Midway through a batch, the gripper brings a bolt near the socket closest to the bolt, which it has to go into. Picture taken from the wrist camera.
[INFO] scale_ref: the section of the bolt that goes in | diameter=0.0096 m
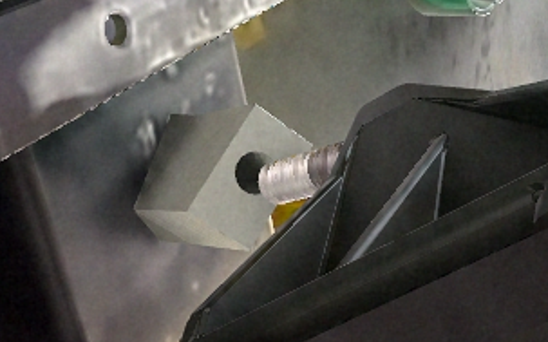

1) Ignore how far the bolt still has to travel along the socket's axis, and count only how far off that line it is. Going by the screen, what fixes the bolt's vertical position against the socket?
Bring it higher

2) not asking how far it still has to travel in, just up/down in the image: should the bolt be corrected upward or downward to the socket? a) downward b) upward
b

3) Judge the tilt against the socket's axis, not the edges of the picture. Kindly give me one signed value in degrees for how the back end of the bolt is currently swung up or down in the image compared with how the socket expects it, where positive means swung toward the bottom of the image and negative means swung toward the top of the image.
-8°

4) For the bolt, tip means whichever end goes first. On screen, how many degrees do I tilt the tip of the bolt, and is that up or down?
8°, up

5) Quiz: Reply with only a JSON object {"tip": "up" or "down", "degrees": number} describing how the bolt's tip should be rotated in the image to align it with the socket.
{"tip": "up", "degrees": 8}

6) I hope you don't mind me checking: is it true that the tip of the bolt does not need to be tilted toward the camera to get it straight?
Yes

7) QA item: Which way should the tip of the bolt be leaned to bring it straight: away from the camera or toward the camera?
The tip should be leaned 15° away from the camera.

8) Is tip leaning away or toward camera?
toward

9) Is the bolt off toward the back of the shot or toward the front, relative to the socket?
Toward the front

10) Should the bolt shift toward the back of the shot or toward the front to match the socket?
Toward the back
